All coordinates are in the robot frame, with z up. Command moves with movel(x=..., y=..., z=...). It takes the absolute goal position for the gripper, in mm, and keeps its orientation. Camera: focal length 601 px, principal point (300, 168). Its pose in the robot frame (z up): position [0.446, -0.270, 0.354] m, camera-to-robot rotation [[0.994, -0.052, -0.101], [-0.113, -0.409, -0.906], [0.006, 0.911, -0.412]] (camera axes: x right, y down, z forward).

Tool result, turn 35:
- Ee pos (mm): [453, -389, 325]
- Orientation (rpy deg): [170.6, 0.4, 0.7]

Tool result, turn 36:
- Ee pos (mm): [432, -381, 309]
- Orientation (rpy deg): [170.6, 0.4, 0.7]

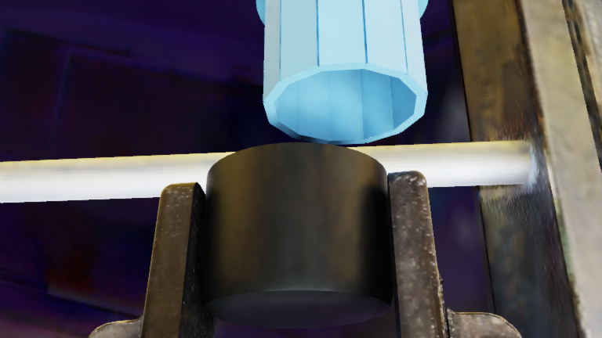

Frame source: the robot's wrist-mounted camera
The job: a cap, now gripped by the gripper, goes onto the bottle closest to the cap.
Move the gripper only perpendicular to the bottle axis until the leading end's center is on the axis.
movel(x=443, y=-369, z=309)
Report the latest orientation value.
[170.6, 0.4, 0.7]
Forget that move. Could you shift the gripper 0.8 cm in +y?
movel(x=432, y=-373, z=309)
